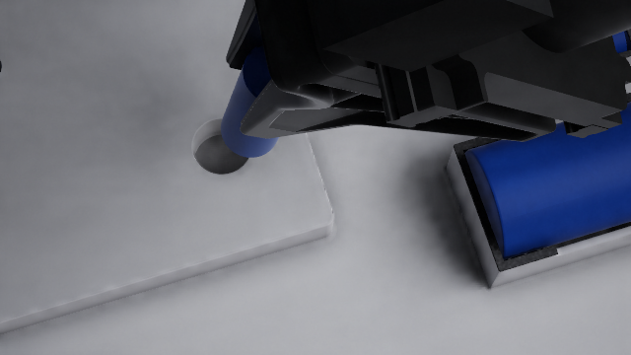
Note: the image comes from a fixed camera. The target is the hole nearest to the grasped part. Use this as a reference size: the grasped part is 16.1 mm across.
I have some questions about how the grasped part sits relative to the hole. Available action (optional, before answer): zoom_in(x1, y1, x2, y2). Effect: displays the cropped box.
zoom_in(170, 60, 380, 270)
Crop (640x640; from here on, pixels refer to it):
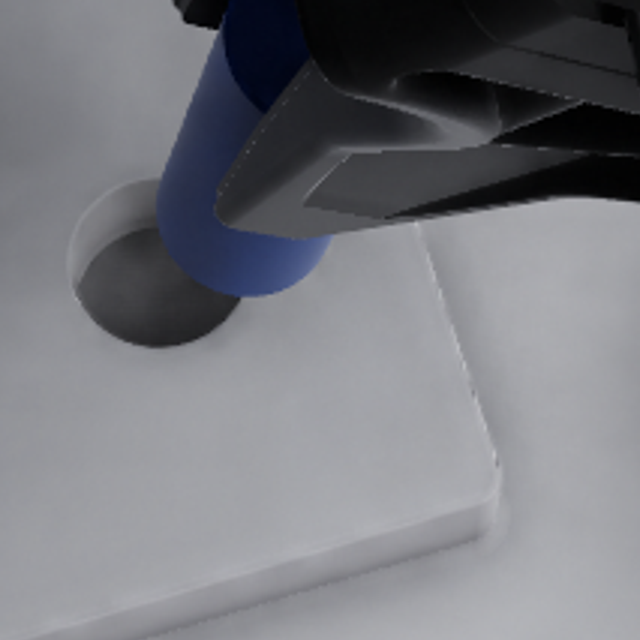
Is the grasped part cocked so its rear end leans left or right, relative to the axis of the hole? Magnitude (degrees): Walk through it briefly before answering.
Lower end at (244, 211)
10 mm back along its center line: (259, 179)
If it were straight, that would be at (244, 172)
The difference has a component of 14.7 px right
At about 11.43 px/mm, that's 14.7 / 11.43 = 1.3 mm
Its rear end leans asin(1.3 / 10) = 7° that way, so its lower end points left
Final answer: 7° right
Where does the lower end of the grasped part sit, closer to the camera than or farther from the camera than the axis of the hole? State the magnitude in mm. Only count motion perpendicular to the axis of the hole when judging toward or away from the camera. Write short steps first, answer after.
Lower end at (244, 211), hole at (159, 261)
Gap along the axis ≈ 24.6 mm
Pushed straight in, it lands at (245, 300)
Its miss has a component of 41.9 px closer to the camera
Scale that way ≈ 10.02 px/mm
Offset = 41.9 / 10.02 = 4.2 mm
Final answer: 4.2 mm closer
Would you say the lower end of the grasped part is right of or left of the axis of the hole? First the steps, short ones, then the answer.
Lower end at (244, 211), hole at (159, 261)
Gap along the axis ≈ 24.6 mm
Pushed straight in, it lands at (245, 300)
Its miss has a component of 84.9 px right
Scale that way ≈ 10.62 px/mm
Offset = 84.9 / 10.62 = 8.0 mm
Final answer: Right
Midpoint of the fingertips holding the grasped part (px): (233, 124)
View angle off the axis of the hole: 19°
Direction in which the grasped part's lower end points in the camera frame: [-0.17, 0.25, 0.95]
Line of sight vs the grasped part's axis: 18°
